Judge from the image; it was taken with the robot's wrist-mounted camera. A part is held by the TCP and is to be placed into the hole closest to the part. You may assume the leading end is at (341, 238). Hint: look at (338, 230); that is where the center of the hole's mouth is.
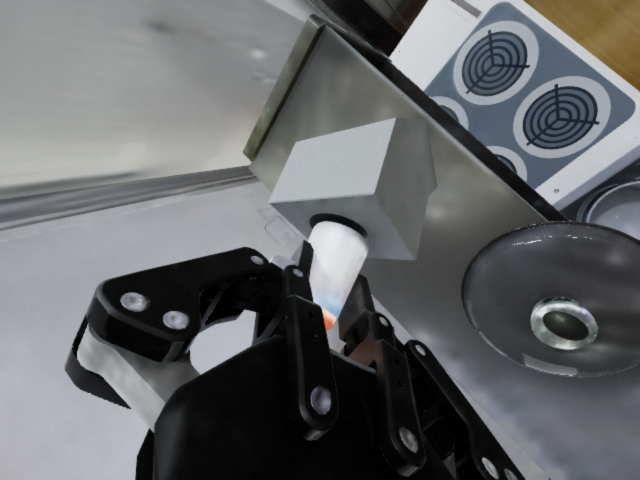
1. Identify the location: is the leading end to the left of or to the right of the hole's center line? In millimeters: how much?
3 mm right

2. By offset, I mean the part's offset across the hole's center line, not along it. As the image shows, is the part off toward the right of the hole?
Yes

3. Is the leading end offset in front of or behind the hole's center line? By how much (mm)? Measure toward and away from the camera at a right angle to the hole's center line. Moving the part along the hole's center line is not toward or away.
4 mm behind

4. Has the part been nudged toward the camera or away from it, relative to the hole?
Away from it

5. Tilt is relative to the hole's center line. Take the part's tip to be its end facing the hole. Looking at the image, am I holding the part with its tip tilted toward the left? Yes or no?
No

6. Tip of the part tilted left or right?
Right

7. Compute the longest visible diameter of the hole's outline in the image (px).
61

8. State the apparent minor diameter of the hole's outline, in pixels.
27

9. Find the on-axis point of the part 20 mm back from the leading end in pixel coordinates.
(328, 267)

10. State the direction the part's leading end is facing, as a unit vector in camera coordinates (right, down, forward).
[0.39, -0.83, 0.40]

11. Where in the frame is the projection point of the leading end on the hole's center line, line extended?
(337, 234)

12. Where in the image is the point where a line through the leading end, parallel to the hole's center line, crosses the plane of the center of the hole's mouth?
(342, 234)
